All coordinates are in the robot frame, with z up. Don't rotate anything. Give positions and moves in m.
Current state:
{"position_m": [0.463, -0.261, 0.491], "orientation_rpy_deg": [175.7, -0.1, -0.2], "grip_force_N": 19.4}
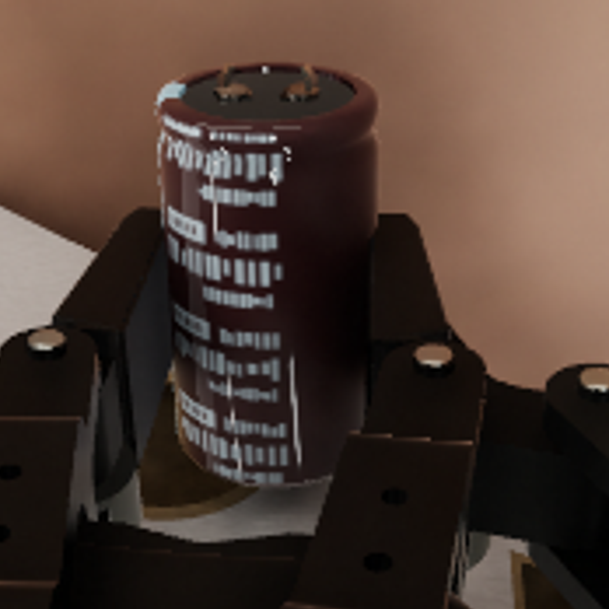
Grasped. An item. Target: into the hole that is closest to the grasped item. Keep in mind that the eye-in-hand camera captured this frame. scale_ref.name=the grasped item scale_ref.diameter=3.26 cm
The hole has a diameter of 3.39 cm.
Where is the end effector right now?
[0.463, -0.261, 0.491]

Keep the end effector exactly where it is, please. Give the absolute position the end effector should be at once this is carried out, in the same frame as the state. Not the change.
[0.463, -0.261, 0.491]
